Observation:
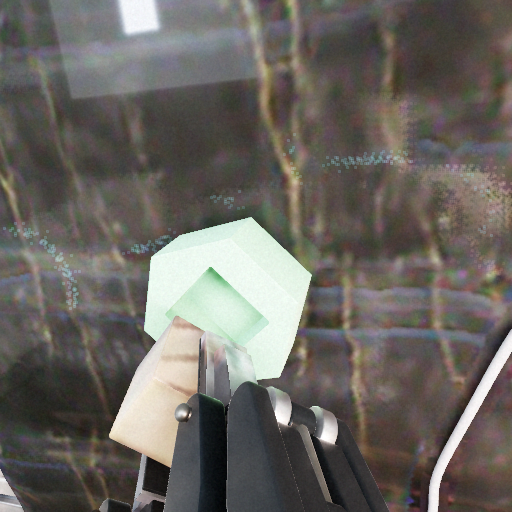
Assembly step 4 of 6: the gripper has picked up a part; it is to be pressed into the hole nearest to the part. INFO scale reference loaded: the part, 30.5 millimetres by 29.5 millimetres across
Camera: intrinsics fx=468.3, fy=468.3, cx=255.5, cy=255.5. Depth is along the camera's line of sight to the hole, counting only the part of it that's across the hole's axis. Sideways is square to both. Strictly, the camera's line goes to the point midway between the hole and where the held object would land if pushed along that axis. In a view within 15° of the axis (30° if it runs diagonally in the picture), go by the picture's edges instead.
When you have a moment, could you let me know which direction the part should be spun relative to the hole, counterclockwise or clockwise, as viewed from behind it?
Clockwise
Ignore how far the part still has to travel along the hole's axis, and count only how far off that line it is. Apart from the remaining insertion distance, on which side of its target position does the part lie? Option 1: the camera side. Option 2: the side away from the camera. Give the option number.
2
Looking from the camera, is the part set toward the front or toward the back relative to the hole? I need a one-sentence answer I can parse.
It is set toward the back.
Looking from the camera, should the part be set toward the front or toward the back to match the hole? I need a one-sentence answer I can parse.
It should be set toward the front.
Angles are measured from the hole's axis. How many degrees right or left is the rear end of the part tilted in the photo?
14° right.
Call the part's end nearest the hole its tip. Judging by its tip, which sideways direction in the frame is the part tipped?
Left
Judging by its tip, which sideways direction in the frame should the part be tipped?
Right
